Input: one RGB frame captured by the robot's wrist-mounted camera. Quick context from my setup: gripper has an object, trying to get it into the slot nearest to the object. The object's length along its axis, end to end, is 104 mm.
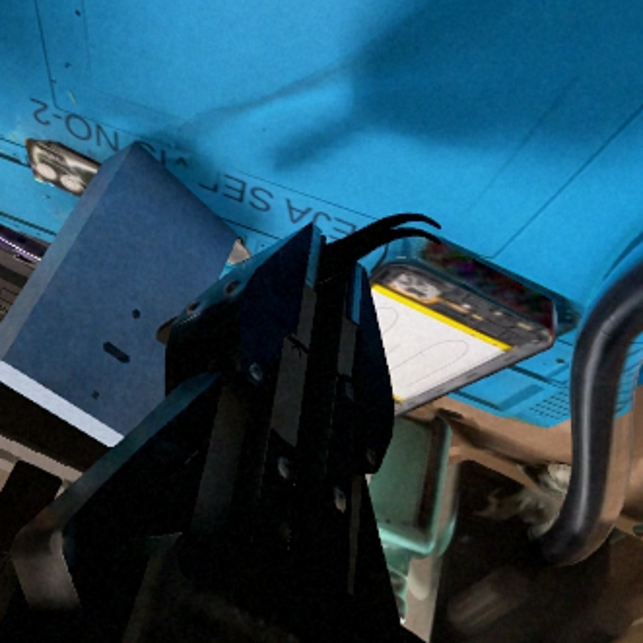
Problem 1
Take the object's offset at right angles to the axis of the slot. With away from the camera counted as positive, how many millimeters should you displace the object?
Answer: -3 mm
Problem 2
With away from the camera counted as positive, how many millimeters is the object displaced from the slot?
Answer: 3 mm
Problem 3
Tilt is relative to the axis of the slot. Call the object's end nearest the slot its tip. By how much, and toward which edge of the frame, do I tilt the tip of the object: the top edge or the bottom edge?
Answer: 11° toward the top edge
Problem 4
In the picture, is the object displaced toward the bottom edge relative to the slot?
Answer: No
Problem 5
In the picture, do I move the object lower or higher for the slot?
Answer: Move it lower in the picture.
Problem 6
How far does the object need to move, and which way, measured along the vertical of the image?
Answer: 3 mm toward the bottom
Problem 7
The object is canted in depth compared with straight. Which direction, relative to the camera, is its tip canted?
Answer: Toward the camera
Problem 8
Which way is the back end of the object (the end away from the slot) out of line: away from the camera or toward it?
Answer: Away from the camera
